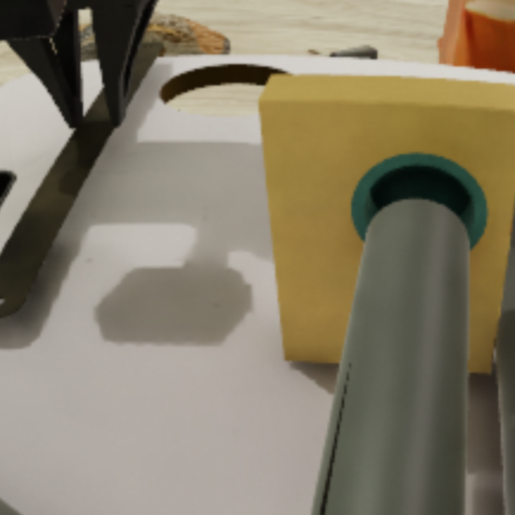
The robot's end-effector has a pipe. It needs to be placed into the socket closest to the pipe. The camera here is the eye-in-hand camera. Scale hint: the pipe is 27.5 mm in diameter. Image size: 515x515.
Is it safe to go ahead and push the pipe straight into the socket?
Not yet. Shift the pipe 2 mm away from the viewer. Then guide it straight in.

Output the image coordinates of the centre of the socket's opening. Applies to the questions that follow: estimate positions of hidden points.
(419, 212)

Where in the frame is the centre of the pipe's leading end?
(417, 242)

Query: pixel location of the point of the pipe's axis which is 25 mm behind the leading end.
(412, 295)

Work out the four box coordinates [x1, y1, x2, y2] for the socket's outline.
[364, 164, 474, 257]

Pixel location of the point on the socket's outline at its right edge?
(474, 217)

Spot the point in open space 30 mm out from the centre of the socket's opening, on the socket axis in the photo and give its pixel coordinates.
(415, 271)

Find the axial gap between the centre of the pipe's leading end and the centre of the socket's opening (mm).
19

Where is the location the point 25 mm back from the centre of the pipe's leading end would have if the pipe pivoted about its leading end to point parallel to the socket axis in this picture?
(413, 297)

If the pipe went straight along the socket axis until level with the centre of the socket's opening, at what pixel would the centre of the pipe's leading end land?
(419, 208)

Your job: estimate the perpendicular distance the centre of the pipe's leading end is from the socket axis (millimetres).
2
